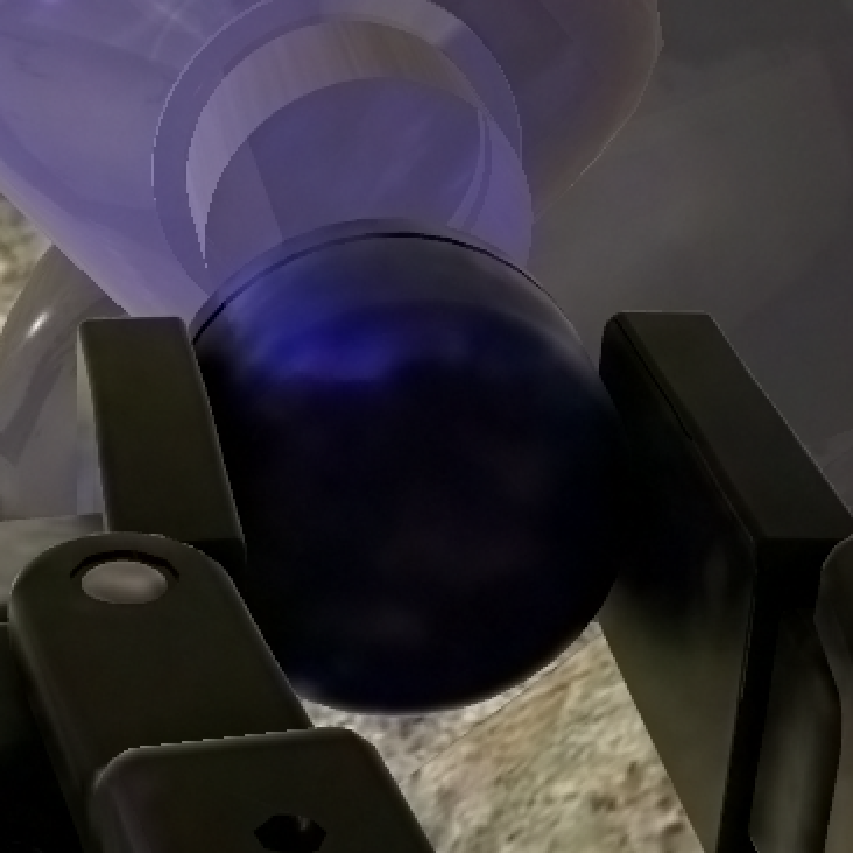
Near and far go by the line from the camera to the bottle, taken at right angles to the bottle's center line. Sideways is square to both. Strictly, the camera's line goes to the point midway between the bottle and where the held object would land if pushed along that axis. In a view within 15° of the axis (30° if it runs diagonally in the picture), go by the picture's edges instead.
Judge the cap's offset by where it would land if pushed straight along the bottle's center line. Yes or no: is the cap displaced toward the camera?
No

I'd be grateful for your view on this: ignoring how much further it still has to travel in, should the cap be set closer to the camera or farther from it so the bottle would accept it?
closer

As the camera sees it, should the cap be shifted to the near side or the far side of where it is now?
the near side

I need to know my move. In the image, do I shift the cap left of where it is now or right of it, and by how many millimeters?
Right of it, 5 mm
